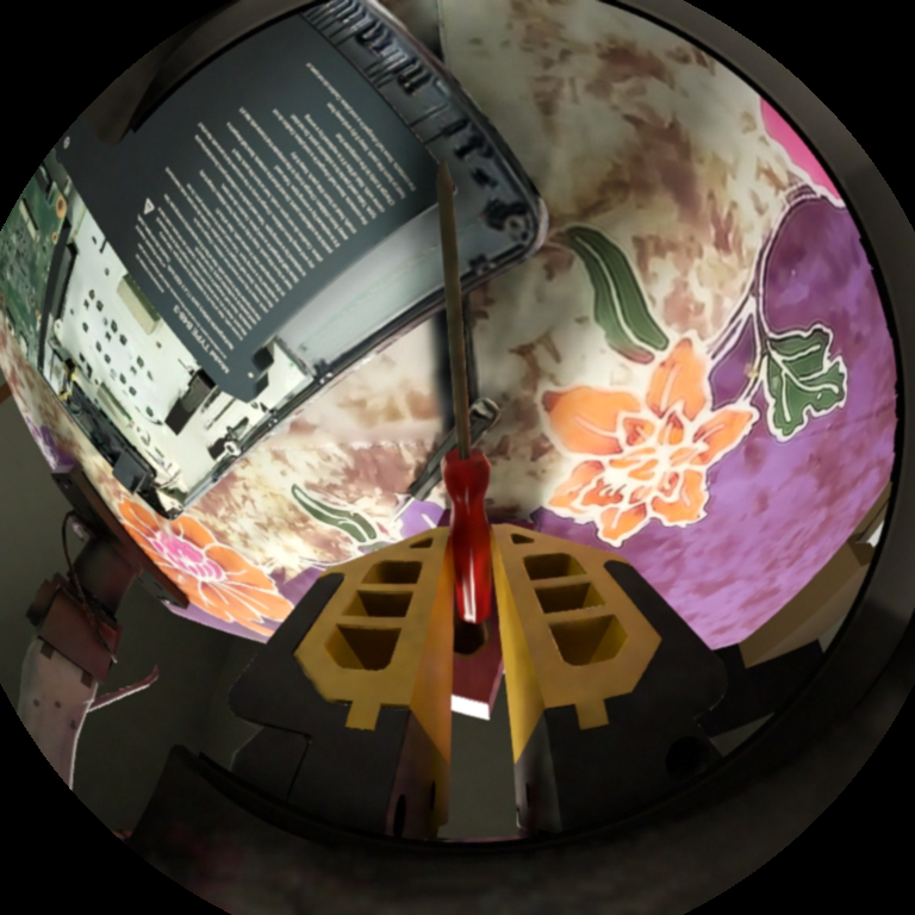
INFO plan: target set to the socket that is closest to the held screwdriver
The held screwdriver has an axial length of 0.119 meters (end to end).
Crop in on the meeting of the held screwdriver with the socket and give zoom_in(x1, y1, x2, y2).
zoom_in(410, 510, 580, 680)
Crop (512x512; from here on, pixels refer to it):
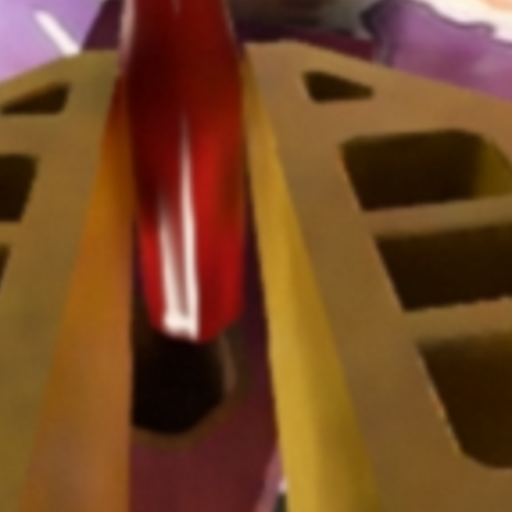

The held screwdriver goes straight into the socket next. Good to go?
No. Tilt the held screwdriver's tail end 9 degrees nearer to the camera, pivoting on its leading end. Shift the held screwdriver 4.3 mm to the left and 2.1 mm nearer to the camera. Then guide it straight in.

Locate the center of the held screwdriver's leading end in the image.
(195, 315)

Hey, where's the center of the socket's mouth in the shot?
(163, 368)

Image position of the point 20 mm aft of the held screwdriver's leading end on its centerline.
(187, 194)

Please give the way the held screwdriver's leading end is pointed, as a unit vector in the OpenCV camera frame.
[0.07, 0.87, 0.49]

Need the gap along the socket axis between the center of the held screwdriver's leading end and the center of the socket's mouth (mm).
8.3

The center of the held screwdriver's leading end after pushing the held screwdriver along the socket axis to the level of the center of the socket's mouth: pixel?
(198, 346)

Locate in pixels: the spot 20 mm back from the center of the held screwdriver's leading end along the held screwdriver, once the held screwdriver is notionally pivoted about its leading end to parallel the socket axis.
(184, 222)
